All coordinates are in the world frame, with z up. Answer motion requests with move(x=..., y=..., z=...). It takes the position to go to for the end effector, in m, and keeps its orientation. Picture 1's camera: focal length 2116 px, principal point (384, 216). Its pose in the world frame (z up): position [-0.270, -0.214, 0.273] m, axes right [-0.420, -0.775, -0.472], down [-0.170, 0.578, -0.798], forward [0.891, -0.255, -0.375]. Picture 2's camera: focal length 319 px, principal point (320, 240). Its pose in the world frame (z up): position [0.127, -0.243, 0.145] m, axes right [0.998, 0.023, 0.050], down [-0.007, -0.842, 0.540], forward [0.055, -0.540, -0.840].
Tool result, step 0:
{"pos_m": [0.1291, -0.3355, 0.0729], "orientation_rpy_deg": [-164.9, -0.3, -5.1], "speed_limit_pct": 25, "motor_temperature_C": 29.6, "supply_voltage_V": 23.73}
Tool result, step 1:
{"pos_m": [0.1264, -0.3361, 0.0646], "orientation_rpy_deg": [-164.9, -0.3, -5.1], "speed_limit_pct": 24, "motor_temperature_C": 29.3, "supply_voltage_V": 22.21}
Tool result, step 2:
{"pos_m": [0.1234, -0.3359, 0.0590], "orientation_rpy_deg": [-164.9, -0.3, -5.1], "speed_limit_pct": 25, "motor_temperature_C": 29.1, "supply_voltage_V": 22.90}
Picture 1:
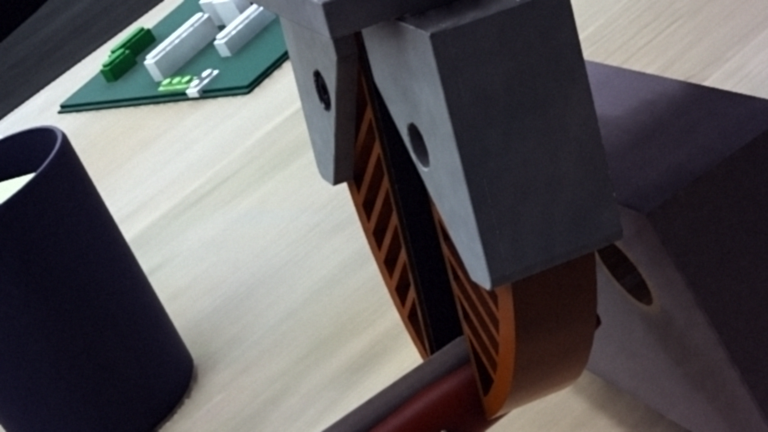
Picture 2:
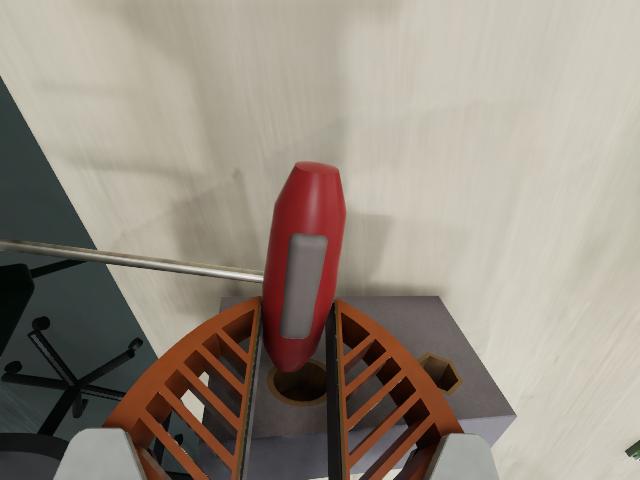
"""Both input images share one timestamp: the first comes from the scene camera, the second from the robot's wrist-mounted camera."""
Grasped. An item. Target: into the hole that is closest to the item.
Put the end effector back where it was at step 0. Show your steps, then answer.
Now at [0.1234, -0.3359, 0.0590]
Move by [0.0057, 0.0004, 0.0139]
x: 0.1234 + 0.0057 = 0.1291
y: -0.3359 + 0.0004 = -0.3355
z: 0.0590 + 0.0139 = 0.0729
Answer: move(x=0.1291, y=-0.3355, z=0.0729)
